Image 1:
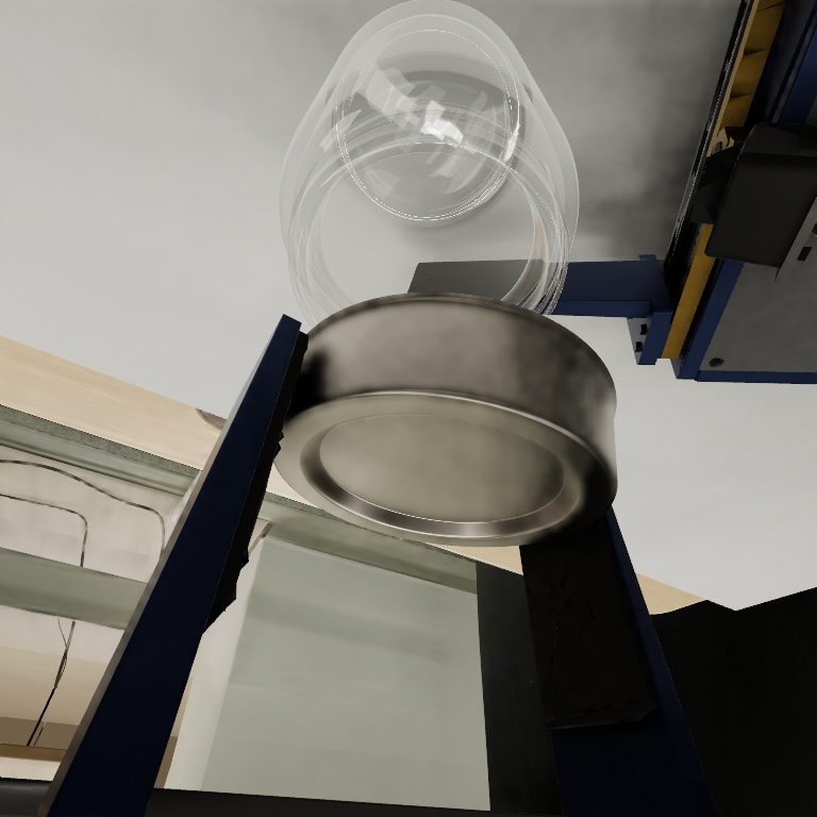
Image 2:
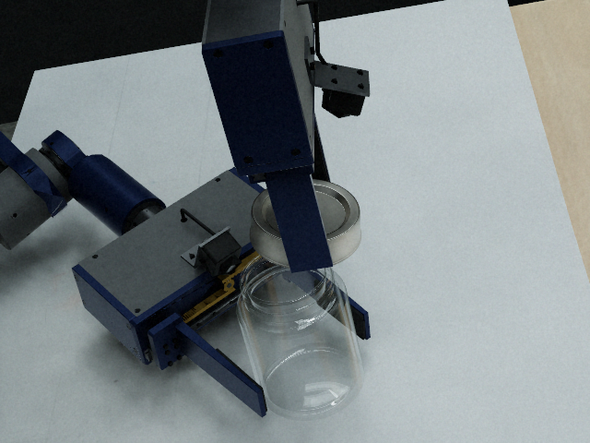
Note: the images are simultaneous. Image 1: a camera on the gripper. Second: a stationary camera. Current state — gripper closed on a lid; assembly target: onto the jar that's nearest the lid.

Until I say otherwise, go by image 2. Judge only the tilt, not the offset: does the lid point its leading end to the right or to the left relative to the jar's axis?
Left
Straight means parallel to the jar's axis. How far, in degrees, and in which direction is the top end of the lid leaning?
11° to the right
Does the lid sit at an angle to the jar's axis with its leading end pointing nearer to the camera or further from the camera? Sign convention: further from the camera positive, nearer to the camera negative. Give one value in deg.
3
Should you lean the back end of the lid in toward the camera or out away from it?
away
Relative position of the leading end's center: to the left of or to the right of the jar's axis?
Right
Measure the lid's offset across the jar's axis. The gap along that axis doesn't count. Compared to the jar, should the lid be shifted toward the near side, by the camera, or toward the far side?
Toward the near side, 14.5 mm.
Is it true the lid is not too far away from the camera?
No
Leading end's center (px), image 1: [445, 410]
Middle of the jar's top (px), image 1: [425, 285]
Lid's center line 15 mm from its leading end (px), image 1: [438, 467]
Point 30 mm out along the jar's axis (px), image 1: [424, 379]
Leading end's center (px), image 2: [305, 234]
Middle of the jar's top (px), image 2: [284, 273]
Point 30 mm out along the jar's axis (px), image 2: [275, 237]
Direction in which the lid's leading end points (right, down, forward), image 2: [0.00, 0.79, 0.61]
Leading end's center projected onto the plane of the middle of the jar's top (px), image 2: [309, 253]
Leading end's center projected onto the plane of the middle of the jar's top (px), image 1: [444, 366]
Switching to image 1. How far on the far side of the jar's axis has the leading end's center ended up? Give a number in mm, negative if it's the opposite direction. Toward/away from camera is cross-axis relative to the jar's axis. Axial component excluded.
23.9
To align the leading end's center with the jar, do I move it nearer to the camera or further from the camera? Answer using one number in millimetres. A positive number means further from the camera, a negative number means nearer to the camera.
-23.9
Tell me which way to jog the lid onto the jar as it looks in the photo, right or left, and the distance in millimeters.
Left, 4.3 millimeters
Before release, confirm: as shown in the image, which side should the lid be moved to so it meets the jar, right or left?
Left
